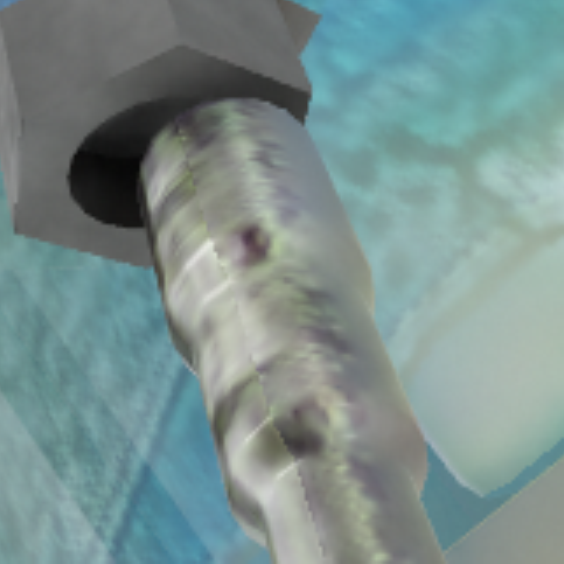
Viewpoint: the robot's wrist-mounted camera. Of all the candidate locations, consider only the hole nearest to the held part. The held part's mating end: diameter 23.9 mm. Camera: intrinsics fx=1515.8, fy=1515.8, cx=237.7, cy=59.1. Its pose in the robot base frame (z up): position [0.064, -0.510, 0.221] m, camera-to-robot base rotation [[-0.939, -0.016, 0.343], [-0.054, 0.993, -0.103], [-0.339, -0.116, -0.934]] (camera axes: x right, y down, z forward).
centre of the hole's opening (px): (163, 164)
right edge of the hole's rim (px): (255, 134)
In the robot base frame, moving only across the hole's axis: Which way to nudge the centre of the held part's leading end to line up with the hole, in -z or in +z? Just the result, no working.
+z
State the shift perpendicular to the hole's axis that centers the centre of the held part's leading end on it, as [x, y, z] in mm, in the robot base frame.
[6.6, 2.8, 2.5]
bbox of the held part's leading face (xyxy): [137, 96, 318, 254]
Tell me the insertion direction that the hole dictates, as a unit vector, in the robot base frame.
[0.49, -0.73, -0.47]
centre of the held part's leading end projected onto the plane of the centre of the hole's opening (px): (218, 146)
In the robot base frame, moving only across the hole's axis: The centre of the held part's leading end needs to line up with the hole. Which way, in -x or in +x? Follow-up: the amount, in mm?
+x, 6.6 mm
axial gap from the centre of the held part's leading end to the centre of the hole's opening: 5.5 mm
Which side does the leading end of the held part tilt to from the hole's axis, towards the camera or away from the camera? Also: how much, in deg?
away, 18°
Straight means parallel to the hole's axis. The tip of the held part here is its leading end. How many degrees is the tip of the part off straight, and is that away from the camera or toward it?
18°, away from the camera
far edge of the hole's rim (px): (182, 221)
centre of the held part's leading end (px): (228, 177)
